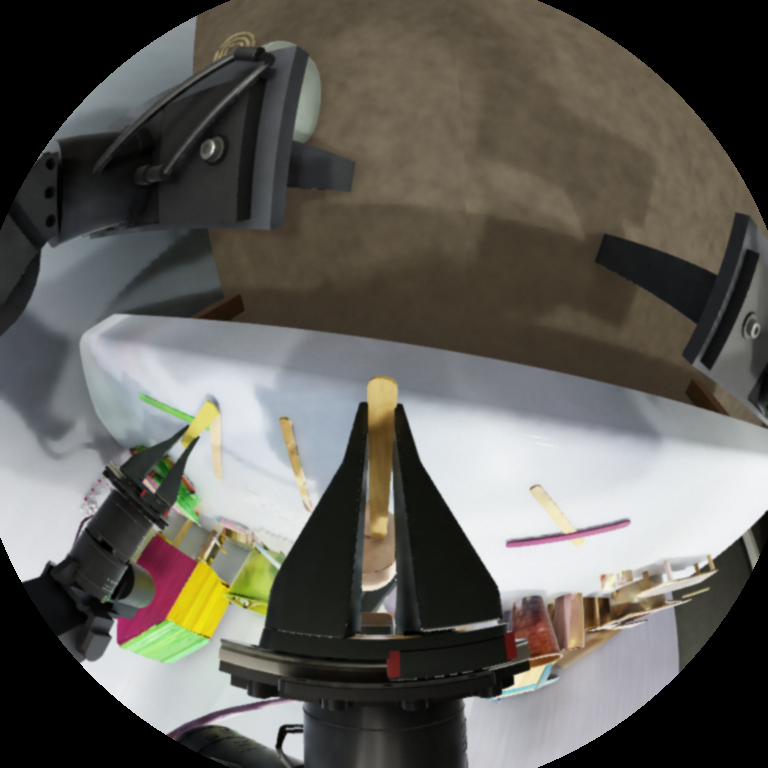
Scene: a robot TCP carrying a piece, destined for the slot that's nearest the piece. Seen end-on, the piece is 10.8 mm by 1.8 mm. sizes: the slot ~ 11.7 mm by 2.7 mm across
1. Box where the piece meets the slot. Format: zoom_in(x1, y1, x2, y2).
zoom_in(330, 470, 430, 570)
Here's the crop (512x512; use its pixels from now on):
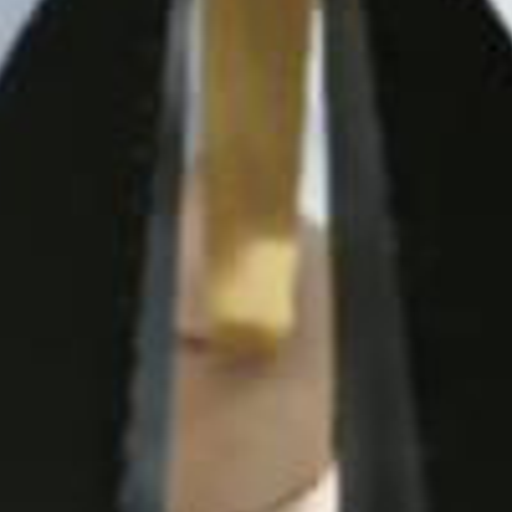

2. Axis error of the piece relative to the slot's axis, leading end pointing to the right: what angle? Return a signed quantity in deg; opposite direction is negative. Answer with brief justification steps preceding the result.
Leading end at [246, 354]
50 mm back along its center line: [251, 186]
If it were straight, that would be at [263, 184]
The difference has a component of 11.6 px to the left
At about 9.02 px/mm, that's 11.6 / 9.02 = 1.3 mm
Its back end leans asin(1.3 / 50) = 1° that way, so its leading end points to the right
So: 1

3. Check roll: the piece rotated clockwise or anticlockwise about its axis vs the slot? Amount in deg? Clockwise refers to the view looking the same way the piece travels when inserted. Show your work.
Across its leading end, its midline runs from [218, 349] to [274, 359]
Matched to the slot, that would run from [219, 347] to [274, 361]
So it's rolled about 5° anticlockwise
So: Anticlockwise, 5 degrees

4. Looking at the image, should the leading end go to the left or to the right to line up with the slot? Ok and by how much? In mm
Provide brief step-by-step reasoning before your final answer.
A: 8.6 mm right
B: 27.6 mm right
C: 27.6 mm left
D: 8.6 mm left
Leading end at [246, 354], slot at [185, 341]
Gap along the axis ≈ 2.0 mm
Pushed straight in, it lands at [246, 360]
Its miss has a component of 61.8 px to the right
Scale that way ≈ 7.16 px/mm
Offset = 61.8 / 7.16 = 8.6 mm
So: D

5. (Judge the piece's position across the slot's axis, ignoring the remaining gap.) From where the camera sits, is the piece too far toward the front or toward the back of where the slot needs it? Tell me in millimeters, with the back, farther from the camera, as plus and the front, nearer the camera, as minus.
-2.4 mm

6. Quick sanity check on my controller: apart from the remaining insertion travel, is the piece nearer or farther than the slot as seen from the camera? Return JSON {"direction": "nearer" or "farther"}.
{"direction": "nearer"}
